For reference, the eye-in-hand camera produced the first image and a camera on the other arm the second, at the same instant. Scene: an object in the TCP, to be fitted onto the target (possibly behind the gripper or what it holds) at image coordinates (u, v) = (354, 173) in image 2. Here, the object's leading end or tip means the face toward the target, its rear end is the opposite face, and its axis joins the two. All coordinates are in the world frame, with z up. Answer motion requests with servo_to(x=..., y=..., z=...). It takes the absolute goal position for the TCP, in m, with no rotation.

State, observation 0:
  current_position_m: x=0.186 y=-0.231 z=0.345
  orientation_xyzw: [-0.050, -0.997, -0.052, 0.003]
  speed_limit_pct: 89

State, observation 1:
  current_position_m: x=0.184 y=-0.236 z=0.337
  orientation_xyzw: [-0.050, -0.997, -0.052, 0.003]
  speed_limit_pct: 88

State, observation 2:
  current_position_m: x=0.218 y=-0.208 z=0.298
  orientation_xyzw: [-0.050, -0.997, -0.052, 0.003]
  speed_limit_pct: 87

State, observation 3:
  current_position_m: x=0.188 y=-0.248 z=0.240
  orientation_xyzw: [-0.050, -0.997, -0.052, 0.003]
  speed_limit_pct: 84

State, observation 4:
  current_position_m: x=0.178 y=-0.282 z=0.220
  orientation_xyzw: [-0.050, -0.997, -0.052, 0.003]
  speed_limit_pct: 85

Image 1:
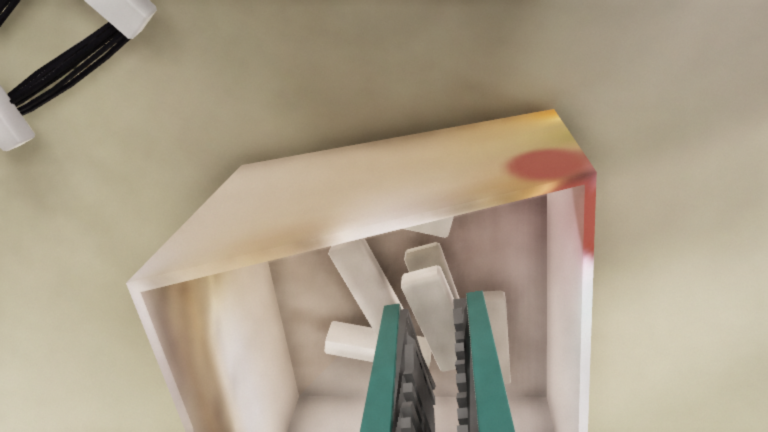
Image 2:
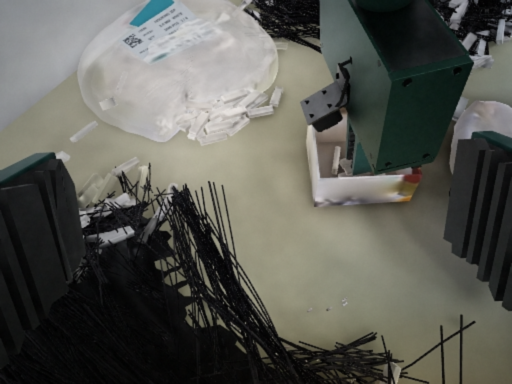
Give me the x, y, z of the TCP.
x=0.178 y=-0.282 z=0.220
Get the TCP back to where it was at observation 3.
servo_to(x=0.188, y=-0.248, z=0.240)
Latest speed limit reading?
85%
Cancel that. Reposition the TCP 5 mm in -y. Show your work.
Now at x=0.178 y=-0.282 z=0.220
Move by x=0.000 y=-0.005 z=0.000
x: 0.178 + 0.000 = 0.178
y: -0.282 - 0.005 = -0.287
z: 0.220 + 0.000 = 0.220
Answer: servo_to(x=0.178, y=-0.287, z=0.220)
